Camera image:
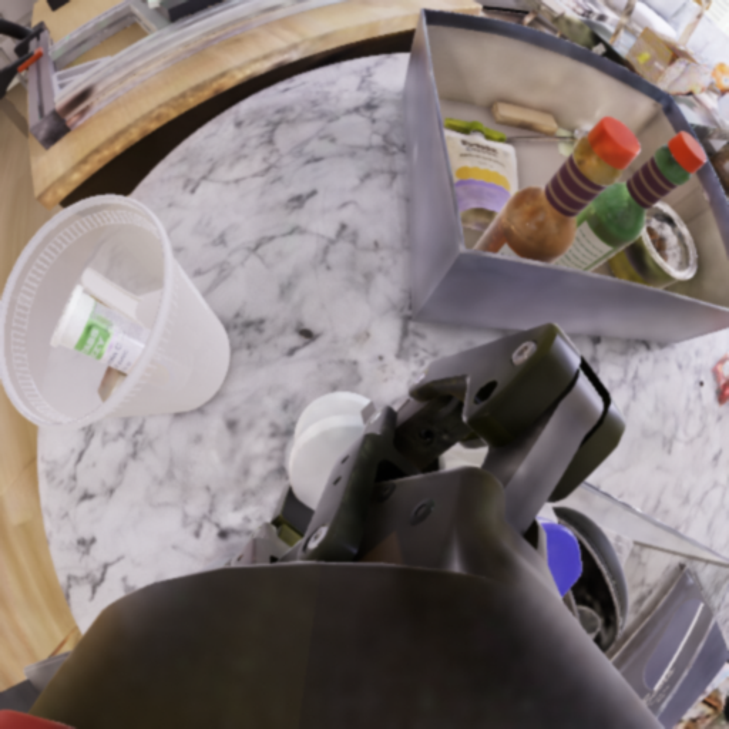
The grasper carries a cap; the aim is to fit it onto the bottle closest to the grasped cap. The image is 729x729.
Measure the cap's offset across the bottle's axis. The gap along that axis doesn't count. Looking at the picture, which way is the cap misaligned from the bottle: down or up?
Down
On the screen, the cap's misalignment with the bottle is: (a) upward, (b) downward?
(b) downward
